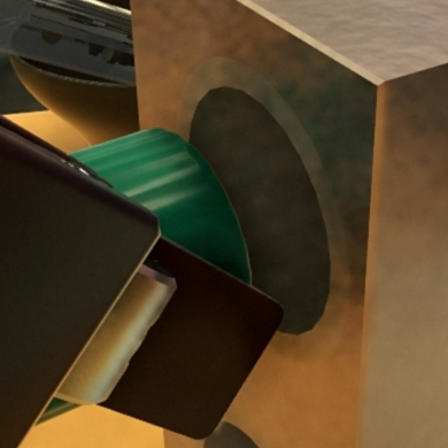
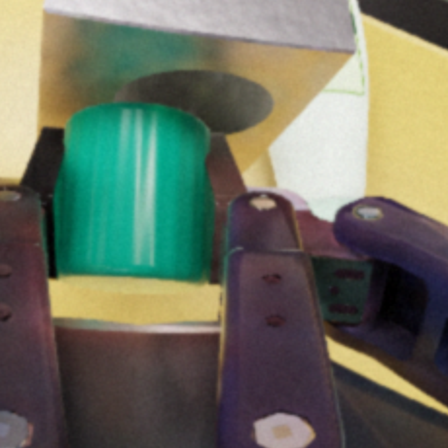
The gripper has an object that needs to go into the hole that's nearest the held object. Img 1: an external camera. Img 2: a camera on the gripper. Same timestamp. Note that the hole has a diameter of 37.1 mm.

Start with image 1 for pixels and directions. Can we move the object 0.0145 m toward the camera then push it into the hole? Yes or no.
Yes. It's already straight, so go ahead.
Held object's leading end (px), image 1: (195, 233)
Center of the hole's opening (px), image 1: (253, 212)
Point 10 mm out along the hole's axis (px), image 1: (191, 235)
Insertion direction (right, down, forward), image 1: [0.75, -0.28, 0.60]
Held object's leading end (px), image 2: (137, 129)
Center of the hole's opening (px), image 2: (193, 108)
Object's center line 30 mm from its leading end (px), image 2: (131, 250)
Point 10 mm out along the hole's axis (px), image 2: (193, 147)
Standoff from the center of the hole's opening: 0.0033 m
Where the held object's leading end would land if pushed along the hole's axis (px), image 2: (138, 117)
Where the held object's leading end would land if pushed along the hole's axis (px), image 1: (214, 226)
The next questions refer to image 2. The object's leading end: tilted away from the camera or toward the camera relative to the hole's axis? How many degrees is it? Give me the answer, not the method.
0°
